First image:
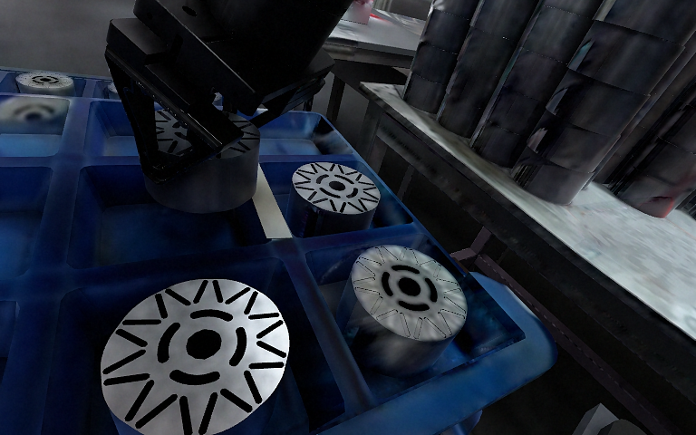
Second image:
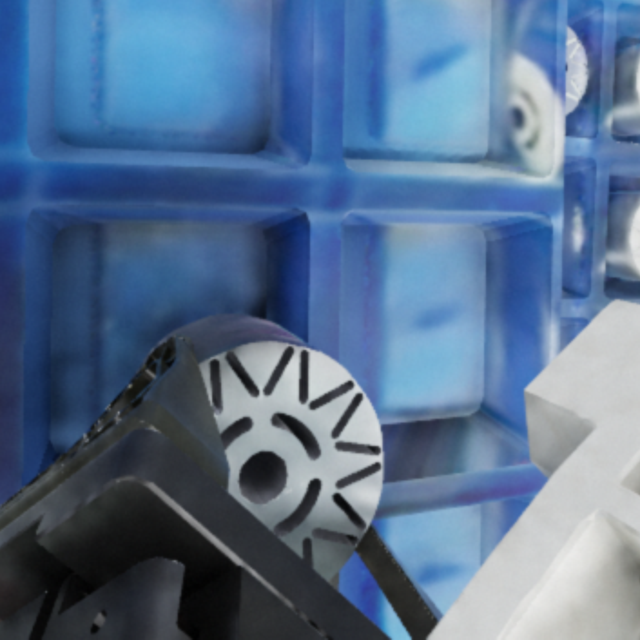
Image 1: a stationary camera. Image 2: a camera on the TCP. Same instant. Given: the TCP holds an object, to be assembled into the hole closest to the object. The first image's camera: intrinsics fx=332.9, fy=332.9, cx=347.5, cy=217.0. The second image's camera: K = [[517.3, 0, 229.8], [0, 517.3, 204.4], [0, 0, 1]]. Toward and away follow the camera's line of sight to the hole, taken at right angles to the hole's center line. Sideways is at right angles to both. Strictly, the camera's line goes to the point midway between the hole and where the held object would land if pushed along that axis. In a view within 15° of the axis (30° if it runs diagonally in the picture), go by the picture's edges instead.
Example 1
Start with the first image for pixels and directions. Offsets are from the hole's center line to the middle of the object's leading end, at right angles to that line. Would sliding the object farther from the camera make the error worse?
Yes

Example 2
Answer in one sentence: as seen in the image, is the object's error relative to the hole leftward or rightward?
Its error is rightward.
